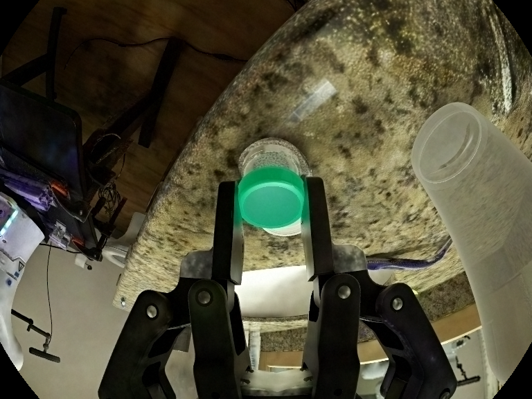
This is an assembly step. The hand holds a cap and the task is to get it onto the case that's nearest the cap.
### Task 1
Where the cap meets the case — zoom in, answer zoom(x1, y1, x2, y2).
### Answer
zoom(200, 140, 330, 270)
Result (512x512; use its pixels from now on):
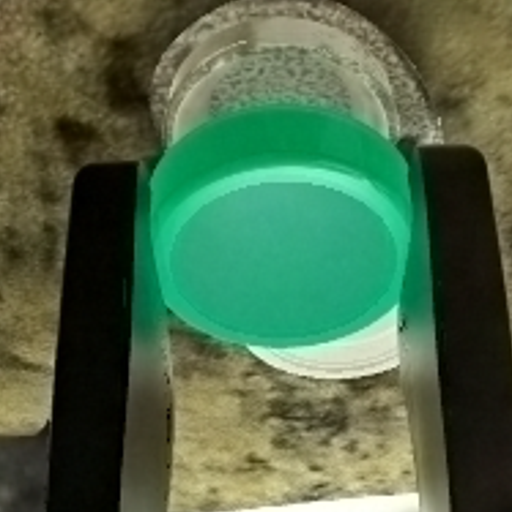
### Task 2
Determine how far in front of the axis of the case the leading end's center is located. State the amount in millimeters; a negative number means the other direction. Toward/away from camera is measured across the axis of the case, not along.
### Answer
-4
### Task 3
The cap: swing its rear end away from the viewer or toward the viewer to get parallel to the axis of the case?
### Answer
away
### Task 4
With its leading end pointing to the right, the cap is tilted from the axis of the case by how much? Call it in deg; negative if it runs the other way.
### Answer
-1
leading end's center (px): (282, 213)
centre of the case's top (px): (281, 141)
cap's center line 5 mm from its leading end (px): (283, 243)
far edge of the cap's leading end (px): (283, 302)
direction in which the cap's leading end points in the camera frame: [0.00, -0.70, 0.71]
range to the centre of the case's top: 9.7 cm
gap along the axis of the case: 8 mm
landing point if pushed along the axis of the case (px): (281, 166)
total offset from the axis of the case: 4 mm
